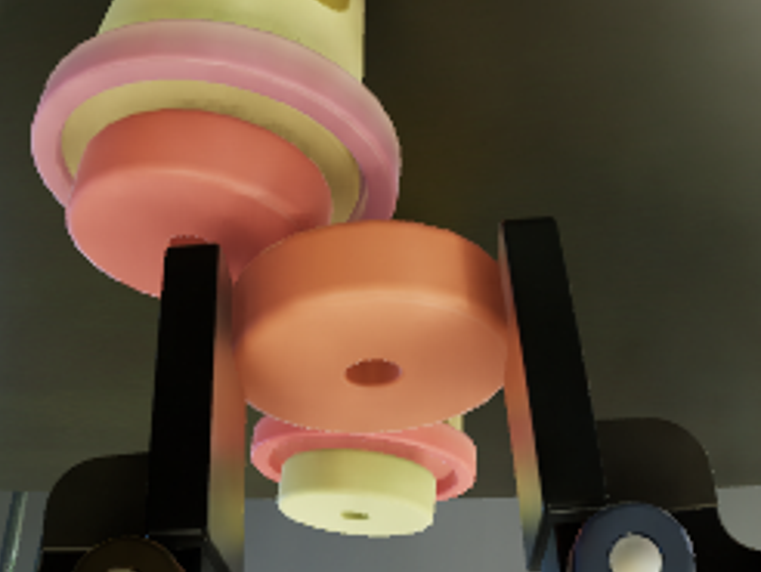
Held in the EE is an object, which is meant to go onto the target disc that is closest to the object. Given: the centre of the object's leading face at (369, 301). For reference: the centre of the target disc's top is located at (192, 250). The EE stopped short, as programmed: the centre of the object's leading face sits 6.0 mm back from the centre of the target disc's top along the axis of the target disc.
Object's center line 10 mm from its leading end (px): (372, 368)
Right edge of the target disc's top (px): (323, 272)
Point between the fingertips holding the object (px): (365, 270)
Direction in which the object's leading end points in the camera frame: [-0.01, -0.82, 0.58]
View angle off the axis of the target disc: 61°
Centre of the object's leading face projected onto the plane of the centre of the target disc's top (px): (373, 262)
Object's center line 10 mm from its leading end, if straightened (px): (361, 370)
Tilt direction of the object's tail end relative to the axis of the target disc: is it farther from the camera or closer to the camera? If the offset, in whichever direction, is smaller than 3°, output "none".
Closer
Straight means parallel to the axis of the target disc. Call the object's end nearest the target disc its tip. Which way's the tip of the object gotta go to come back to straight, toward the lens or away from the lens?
Toward
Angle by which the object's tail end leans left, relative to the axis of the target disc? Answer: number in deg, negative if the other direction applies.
-7
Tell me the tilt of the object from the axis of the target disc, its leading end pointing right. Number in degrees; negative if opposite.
-7
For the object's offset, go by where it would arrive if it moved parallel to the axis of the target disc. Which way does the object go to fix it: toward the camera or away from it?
Away from the camera, 5.0 mm.
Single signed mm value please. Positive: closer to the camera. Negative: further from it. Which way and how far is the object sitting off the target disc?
5.0
